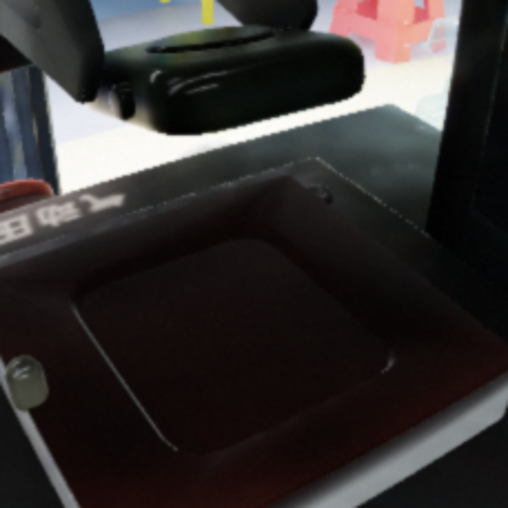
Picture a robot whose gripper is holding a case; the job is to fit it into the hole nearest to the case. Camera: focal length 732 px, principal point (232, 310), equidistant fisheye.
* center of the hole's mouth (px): (228, 316)
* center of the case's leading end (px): (218, 99)
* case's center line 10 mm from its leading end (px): (211, 43)
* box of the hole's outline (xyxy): [54, 213, 421, 469]
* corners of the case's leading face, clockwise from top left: (74, 109), (244, 68), (387, 94), (178, 147)
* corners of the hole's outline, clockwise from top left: (54, 284), (259, 213), (421, 352), (181, 469)
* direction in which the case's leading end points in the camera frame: [0.12, 0.87, 0.48]
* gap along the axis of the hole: 0.035 m
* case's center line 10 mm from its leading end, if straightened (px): (218, 45)
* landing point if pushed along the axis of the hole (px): (220, 260)
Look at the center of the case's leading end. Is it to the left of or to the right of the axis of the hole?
left
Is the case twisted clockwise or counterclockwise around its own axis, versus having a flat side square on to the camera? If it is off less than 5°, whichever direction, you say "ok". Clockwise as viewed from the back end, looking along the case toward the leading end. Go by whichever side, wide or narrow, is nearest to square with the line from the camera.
counterclockwise
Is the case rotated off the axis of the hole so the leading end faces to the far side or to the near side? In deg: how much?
near side, 11.7°
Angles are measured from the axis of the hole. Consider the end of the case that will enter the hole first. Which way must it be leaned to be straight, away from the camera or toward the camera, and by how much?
Away from the camera, 11.7°
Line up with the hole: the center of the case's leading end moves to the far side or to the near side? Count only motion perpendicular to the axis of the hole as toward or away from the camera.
near side
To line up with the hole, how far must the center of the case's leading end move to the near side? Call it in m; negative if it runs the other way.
+0.017
